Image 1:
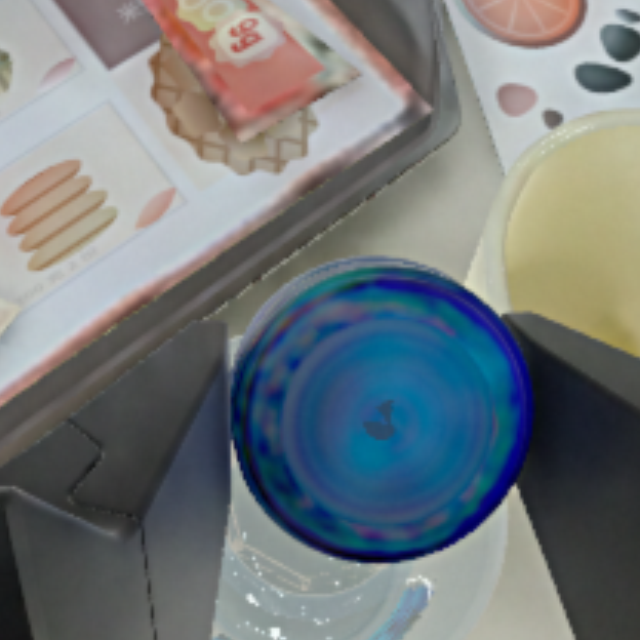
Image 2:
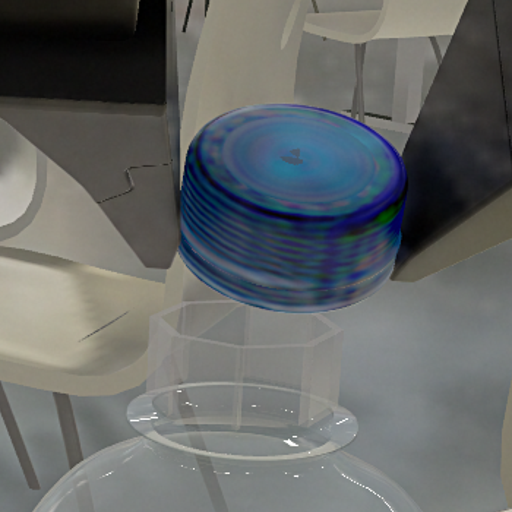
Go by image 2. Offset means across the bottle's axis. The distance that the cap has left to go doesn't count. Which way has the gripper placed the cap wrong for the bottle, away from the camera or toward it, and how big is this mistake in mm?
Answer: Away from the camera, 9.4 mm.
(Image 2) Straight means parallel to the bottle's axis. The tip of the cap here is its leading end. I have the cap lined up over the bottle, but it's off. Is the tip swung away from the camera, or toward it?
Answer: Away from the camera.
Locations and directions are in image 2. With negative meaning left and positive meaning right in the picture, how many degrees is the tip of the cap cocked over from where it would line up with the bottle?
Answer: -4.4°
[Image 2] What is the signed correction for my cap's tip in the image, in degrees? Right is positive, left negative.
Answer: 4.4°
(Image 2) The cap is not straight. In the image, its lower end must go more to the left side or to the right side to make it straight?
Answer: right
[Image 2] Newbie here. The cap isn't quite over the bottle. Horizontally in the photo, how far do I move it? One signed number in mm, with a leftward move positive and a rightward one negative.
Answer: +4.7 mm
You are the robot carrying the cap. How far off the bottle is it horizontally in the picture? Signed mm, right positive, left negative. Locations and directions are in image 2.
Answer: +4.7 mm
